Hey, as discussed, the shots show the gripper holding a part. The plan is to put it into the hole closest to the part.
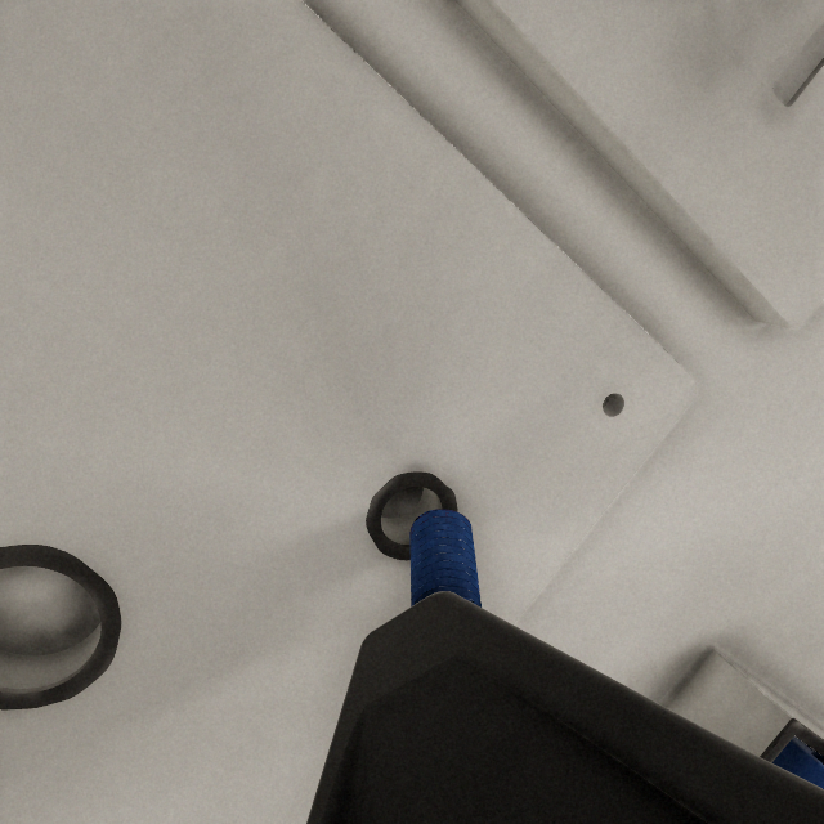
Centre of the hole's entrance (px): (413, 517)
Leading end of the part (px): (440, 530)
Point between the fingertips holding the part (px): (454, 645)
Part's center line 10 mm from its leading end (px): (444, 585)
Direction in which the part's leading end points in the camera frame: [-0.01, -0.52, 0.85]
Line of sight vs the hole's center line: 29 degrees
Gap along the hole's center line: 3.7 mm
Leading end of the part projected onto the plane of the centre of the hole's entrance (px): (432, 518)
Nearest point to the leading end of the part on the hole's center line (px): (420, 528)

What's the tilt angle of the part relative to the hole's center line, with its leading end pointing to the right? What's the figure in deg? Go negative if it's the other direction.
+14

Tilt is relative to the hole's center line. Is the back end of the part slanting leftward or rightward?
It slants leftward.

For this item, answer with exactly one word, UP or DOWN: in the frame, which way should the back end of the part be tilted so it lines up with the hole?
UP

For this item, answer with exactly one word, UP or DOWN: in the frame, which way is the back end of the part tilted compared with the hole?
DOWN

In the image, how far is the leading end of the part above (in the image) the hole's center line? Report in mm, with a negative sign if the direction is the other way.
-0.5

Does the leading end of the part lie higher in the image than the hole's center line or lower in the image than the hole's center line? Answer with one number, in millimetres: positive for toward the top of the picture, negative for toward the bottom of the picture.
-0.5
